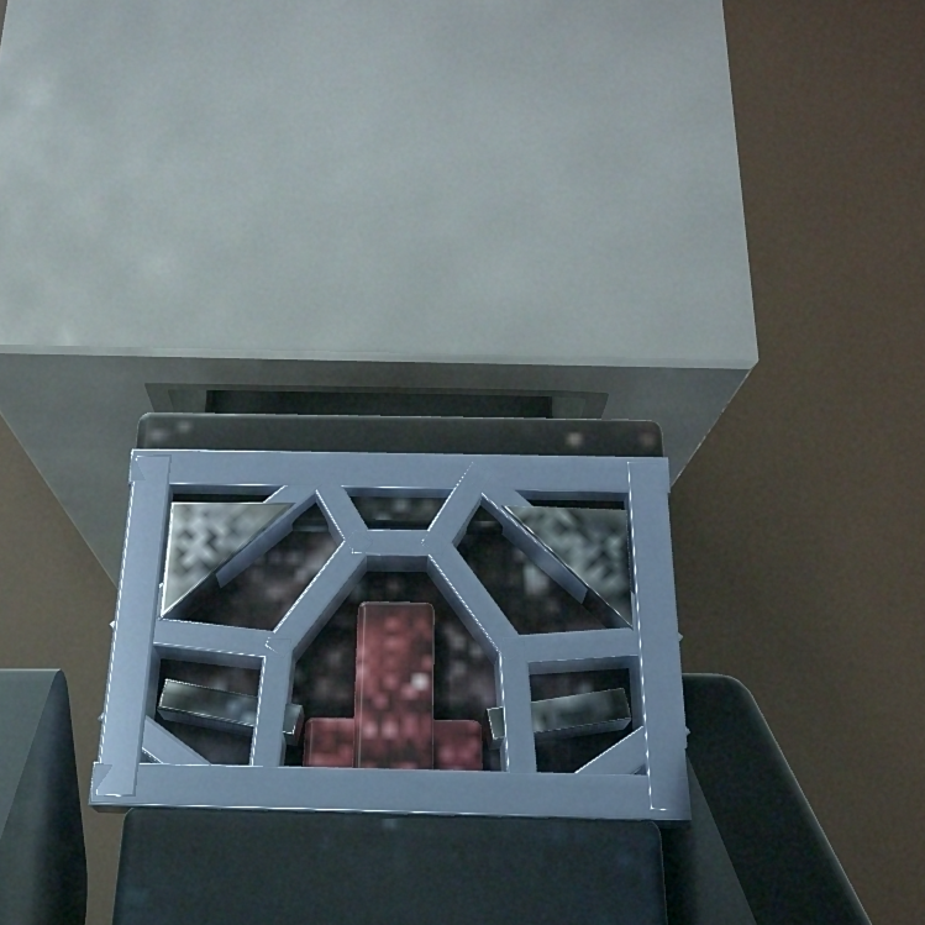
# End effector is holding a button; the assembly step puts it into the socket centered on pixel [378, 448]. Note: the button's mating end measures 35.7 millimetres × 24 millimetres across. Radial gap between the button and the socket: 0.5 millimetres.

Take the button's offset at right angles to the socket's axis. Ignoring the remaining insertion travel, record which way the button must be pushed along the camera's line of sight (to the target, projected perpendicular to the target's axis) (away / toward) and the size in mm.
Away, 23.1 mm

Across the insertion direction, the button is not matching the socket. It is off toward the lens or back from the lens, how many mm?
Toward the lens, 23.1 mm.

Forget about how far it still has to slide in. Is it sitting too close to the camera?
Yes

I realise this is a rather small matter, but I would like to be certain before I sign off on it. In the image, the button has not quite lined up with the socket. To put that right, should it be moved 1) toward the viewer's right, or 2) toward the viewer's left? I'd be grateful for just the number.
2

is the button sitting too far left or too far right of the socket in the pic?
too far right
